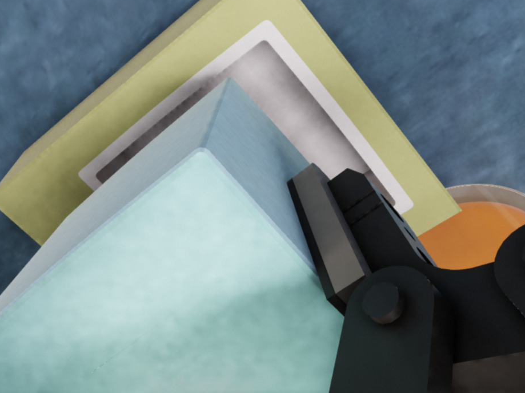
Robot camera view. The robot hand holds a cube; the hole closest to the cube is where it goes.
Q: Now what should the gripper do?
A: Swing the cube's rear end 5 degrees right and 8 degrees away from the camera, pivoting on its leading end. Twist it 2 degrees clockwise, as seen from its rear end. Shift the cube 9.1 mm right and 5.4 mm toward the camera. Then guide it straight in.

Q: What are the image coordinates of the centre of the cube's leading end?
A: (220, 233)

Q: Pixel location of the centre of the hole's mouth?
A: (244, 188)

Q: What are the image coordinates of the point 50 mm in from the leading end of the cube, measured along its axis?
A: (203, 345)

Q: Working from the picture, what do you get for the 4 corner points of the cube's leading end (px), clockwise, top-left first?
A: (64, 216), (229, 72), (389, 252), (211, 368)

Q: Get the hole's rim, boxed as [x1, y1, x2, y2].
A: [91, 36, 399, 307]

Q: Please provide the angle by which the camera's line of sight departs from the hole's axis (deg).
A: 31 degrees

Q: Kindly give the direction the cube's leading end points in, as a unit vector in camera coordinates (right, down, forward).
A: [0.15, -0.26, 0.96]

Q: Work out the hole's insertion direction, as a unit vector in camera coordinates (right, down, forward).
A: [0.05, -0.38, 0.92]

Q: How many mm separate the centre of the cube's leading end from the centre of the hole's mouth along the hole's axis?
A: 17.0 mm

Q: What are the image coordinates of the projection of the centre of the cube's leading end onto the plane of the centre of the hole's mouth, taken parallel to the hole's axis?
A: (219, 203)

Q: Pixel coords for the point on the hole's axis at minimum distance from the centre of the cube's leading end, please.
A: (248, 216)

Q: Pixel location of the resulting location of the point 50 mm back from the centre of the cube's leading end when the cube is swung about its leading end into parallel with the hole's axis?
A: (225, 370)

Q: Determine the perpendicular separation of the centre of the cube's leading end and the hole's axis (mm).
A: 10.6 mm
